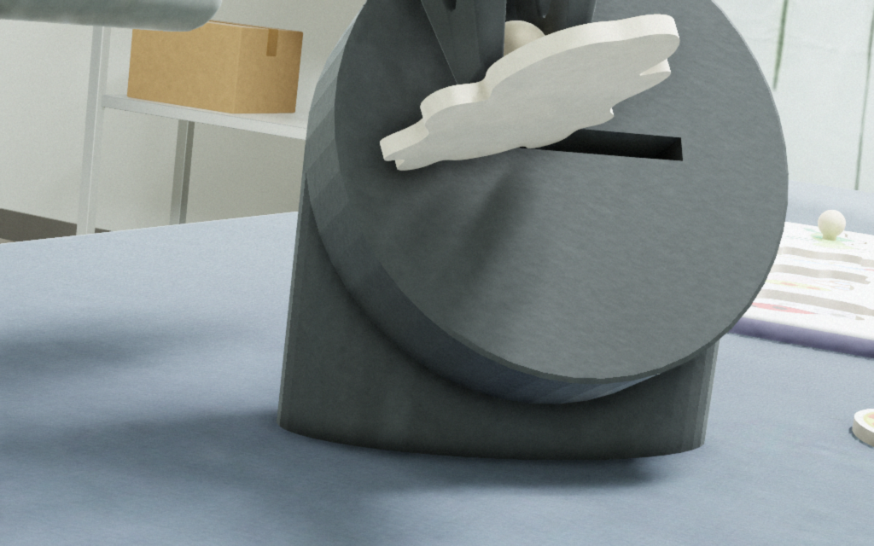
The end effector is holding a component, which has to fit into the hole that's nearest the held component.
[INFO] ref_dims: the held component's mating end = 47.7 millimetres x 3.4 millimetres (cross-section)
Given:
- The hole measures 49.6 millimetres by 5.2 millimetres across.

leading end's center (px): (473, 150)
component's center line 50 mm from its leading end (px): (579, 64)
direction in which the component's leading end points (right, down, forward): [-0.33, 0.22, 0.92]
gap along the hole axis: 3 mm
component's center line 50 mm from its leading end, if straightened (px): (578, 54)
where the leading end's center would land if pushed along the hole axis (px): (468, 154)
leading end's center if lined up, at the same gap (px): (579, 135)
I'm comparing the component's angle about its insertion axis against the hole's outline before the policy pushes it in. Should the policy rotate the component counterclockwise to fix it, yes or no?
No.
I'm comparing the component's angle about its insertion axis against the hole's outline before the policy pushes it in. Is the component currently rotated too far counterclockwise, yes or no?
Yes.
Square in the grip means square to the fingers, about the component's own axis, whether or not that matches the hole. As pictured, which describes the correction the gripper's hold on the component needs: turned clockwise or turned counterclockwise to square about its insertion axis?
It needs to be turned clockwise.
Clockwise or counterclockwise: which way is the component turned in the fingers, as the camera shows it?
counterclockwise
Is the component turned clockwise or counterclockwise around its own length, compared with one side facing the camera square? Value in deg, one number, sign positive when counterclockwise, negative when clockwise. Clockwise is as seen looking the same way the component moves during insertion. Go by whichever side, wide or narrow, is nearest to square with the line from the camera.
-26
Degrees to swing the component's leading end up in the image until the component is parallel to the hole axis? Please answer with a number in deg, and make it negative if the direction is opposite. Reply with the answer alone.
-2
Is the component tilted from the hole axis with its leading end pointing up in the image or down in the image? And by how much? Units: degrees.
up, 2 deg
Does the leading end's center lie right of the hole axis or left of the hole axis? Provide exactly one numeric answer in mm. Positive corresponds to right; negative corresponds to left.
-23
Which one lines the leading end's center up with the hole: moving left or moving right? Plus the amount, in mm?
right, 23 mm
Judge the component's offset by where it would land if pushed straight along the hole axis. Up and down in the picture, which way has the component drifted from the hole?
Down
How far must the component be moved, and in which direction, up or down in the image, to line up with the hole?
6 mm up
